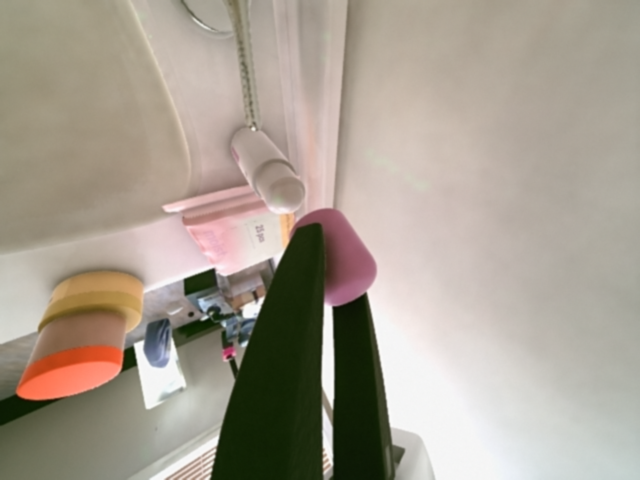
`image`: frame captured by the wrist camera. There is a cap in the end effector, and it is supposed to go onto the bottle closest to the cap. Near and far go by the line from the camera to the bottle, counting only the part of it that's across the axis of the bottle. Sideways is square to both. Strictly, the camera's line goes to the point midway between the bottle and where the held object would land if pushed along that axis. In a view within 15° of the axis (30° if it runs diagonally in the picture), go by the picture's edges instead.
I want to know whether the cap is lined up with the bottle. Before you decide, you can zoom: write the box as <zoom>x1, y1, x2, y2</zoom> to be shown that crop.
<zoom>280, 180, 400, 300</zoom>
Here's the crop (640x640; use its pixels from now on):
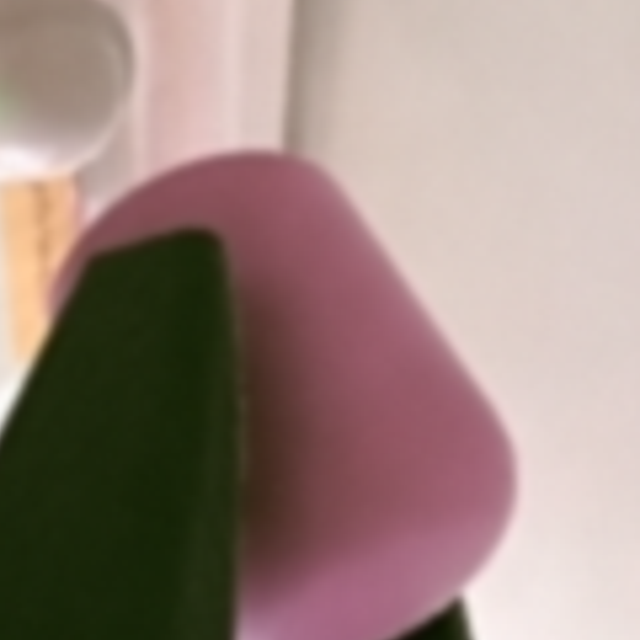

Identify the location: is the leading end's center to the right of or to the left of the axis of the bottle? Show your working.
Leading end at (205, 281), bottle at (66, 134)
Gap along the axis ≈ 31.5 mm
Pushed straight on, it lands at (93, 131)
Its miss has a component of 23.7 px right
Scale that way ≈ 7.74 px/mm
Offset = 23.7 / 7.74 = 3.1 mm
Answer: right

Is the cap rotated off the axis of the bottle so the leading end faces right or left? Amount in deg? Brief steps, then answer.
Leading end at (205, 281)
30 mm back along its center line: (321, 497)
If it were straight, that would be at (353, 479)
The difference has a component of 36.5 px left
At about 10.57 px/mm, that's 36.5 / 10.57 = 3.5 mm
Its back end leans asin(3.5 / 30) = 7° that way, so its leading end points right
Answer: 7 degrees right
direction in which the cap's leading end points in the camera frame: [-0.37, -0.70, 0.61]
